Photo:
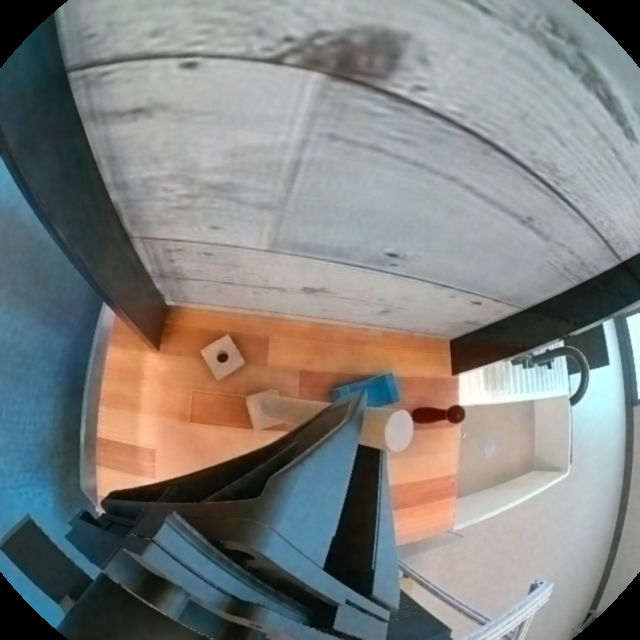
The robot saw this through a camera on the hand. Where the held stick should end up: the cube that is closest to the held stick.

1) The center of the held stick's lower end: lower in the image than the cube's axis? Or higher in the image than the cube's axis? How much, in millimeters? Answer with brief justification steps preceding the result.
Leading end at (271, 406), cube at (265, 409)
Gap along the axis ≈ 37.5 mm
Pushed straight on, it lands at (266, 406)
Its miss has a component of 3.1 px up in the image
Scale that way ≈ 1.21 px/mm
Offset = 3.1 / 1.21 = 2.6 mm
So: 2.6 mm higher

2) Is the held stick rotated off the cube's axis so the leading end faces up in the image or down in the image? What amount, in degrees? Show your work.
Leading end at (271, 406)
50 mm back along its center line: (307, 413)
If it were straight, that would be at (281, 406)
The difference has a component of 6.5 px down in the image
At about 1.89 px/mm, that's 6.5 / 1.89 = 3.4 mm
Its tail end leans asin(3.4 / 50) = 4° that way, so its leading end points up in the image
So: 4° up

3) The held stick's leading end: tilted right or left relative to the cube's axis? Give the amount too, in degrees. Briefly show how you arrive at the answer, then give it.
Leading end at (271, 406)
50 mm back along its center line: (307, 413)
If it were straight, that would be at (281, 406)
The difference has a component of 27.3 px right
At about 1.88 px/mm, that's 27.3 / 1.88 = 14.5 mm
Its tail end leans asin(14.5 / 50) = 17° that way, so its leading end points left
So: 17° left
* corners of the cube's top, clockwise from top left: (244, 396), (277, 387), (287, 421), (254, 431)
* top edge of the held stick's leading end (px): (271, 395)
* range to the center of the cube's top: 23.4 cm
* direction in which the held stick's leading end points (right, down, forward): [-0.54, 0.20, 0.82]
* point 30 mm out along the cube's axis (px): (269, 409)
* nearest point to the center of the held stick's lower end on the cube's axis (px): (270, 410)
